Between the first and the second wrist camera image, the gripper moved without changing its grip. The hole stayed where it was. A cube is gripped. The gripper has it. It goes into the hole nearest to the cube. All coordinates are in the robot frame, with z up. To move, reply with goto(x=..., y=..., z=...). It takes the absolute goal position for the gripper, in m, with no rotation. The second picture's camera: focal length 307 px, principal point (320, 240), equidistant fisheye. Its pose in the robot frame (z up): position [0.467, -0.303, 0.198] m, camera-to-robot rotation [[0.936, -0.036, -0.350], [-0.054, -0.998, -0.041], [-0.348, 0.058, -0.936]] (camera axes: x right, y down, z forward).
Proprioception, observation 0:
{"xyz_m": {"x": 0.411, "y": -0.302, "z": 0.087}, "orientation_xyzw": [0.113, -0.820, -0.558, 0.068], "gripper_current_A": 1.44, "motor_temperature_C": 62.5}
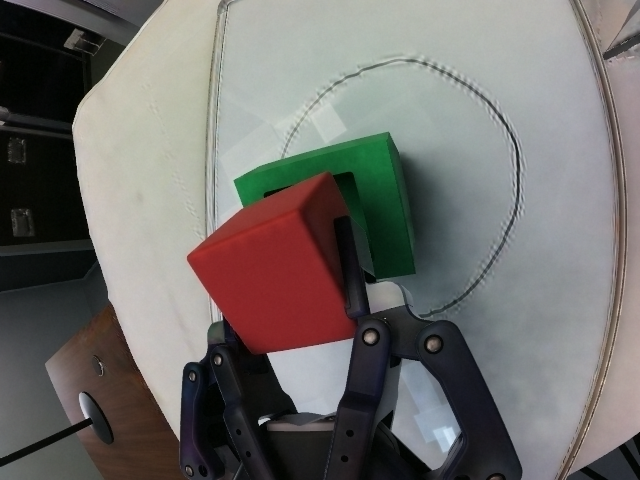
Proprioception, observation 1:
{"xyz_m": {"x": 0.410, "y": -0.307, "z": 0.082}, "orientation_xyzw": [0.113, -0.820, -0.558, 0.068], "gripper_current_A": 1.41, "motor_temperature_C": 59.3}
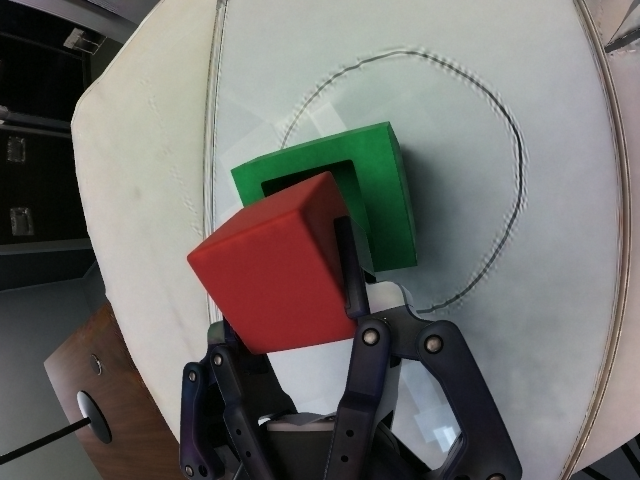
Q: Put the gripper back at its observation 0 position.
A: goto(x=0.411, y=-0.302, z=0.087)
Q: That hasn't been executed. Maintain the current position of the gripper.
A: goto(x=0.410, y=-0.307, z=0.082)
